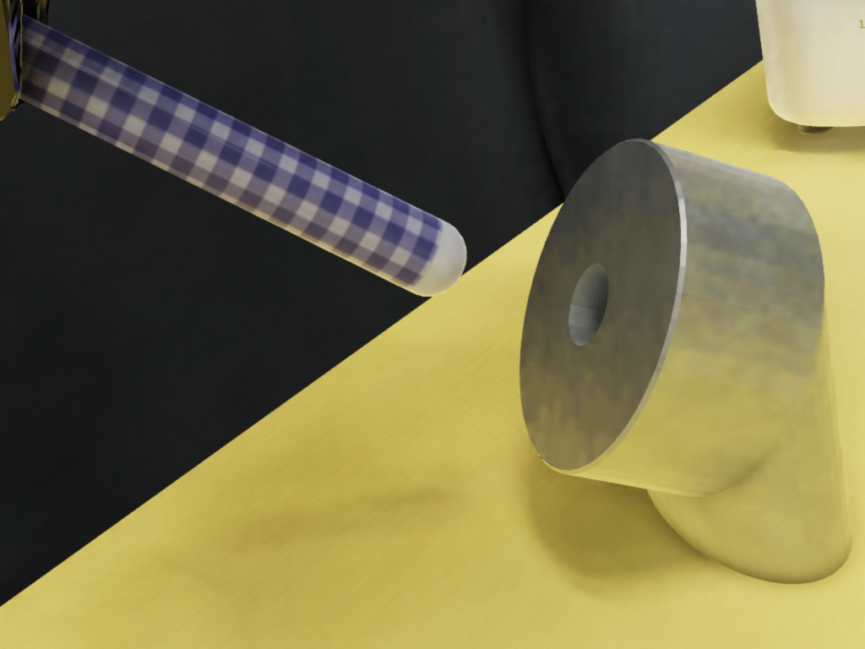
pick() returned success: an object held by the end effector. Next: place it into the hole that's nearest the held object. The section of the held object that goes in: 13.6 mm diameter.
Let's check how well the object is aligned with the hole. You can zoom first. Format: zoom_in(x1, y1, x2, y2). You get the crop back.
zoom_in(220, 80, 690, 550)
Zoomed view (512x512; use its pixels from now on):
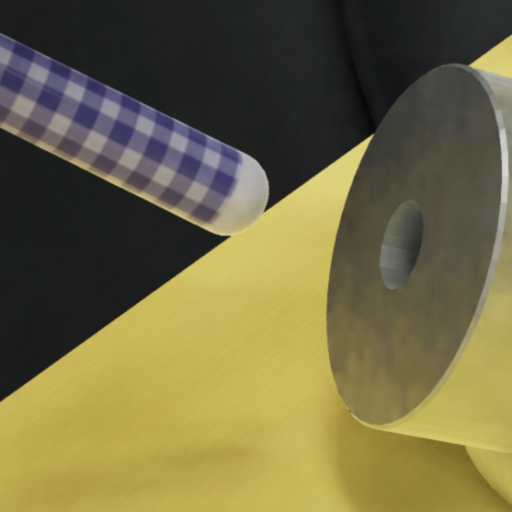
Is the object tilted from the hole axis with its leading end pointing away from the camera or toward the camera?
Away
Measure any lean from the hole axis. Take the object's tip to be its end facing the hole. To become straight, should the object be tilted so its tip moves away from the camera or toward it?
It should be tilted so its tip moves toward the camera.
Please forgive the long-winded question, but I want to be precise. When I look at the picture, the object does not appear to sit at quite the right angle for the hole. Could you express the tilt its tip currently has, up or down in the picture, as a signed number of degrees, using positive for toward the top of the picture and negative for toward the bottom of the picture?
-12.9°
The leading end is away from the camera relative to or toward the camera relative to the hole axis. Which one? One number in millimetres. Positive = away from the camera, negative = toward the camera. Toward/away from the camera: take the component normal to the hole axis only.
9.7
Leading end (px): (260, 210)
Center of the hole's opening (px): (400, 244)
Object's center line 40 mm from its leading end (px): (37, 95)
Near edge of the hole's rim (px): (420, 249)
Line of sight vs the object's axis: 69.4 degrees
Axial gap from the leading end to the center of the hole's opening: 21.0 mm
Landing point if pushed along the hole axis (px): (377, 237)
